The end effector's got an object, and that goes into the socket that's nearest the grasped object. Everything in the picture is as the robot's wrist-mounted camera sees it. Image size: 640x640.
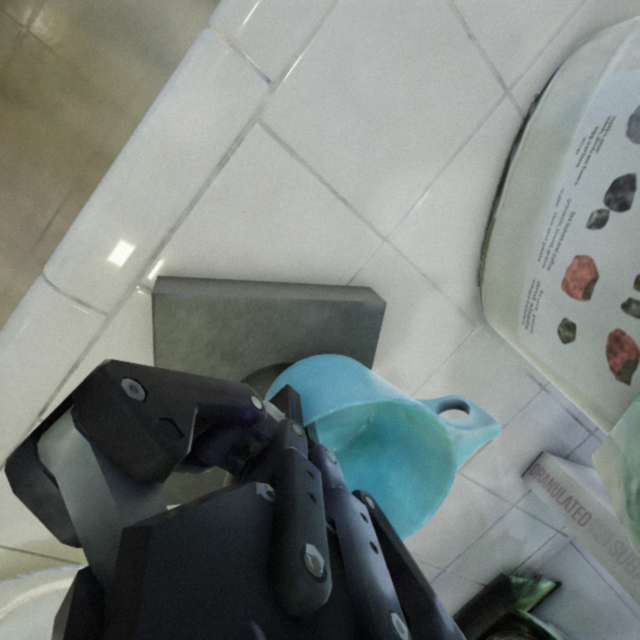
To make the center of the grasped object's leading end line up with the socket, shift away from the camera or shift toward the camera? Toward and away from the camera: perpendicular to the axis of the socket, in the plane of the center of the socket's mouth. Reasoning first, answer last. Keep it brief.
Leading end at (319, 402), socket at (282, 414)
Gap along the axis ≈ 23.4 mm
Pushed straight in, it lands at (310, 380)
Its miss has a component of 22.1 px toward the camera
Scale that way ≈ 1.23 px/mm
Offset = 22.1 / 1.23 = 18.0 mm
Answer: Away
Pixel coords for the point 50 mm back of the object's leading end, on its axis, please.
(347, 466)
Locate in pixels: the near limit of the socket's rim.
(265, 366)
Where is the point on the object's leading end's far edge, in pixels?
(331, 442)
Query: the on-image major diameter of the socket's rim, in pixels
121 px
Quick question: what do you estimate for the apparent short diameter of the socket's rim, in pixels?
93 px
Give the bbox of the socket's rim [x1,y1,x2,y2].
[221, 362, 339, 459]
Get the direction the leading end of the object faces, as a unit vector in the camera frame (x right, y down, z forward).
[-0.26, -0.42, 0.87]
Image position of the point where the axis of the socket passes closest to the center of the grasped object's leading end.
(289, 438)
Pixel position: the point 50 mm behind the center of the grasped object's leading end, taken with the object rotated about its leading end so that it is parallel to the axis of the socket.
(346, 467)
